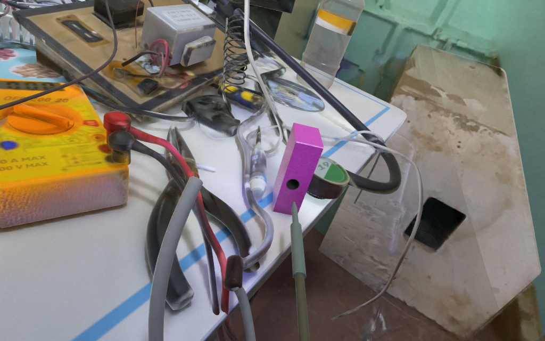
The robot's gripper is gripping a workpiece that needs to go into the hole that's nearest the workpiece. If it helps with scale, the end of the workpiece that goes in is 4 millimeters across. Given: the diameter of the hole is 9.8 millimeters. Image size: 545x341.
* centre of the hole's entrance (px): (292, 184)
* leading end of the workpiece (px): (294, 202)
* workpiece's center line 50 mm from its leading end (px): (297, 251)
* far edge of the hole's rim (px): (293, 189)
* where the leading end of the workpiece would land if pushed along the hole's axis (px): (292, 184)
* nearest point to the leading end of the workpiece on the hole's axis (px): (294, 202)
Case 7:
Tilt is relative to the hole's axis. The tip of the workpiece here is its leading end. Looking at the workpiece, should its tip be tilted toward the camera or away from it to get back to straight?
toward
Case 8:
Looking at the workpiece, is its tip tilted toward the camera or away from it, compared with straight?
away
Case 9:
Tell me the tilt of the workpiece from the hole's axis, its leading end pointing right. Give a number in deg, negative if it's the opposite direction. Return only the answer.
0
